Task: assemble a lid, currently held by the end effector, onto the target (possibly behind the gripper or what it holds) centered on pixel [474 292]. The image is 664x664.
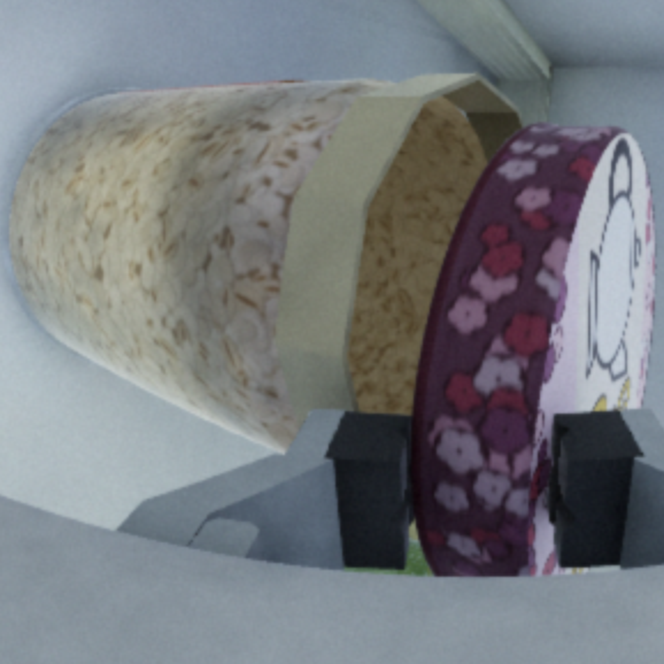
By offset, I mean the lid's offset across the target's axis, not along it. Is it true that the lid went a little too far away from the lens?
Yes
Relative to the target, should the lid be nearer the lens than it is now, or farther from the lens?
Nearer
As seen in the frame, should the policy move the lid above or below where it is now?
Above
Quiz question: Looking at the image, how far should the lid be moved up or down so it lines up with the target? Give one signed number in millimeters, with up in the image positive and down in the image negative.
+13.5 mm
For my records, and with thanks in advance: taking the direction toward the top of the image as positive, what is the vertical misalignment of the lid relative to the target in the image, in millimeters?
-13.5 mm
